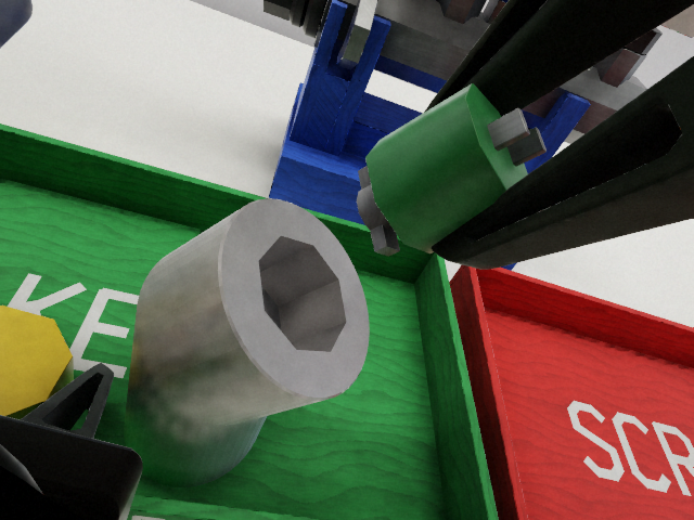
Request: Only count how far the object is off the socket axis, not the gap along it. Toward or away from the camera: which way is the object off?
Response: Away from the camera

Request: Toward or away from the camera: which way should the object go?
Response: Toward the camera

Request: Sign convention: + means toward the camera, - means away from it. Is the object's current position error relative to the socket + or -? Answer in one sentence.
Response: The error is -.

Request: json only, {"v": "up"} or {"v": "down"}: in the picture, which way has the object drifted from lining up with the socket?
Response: {"v": "up"}
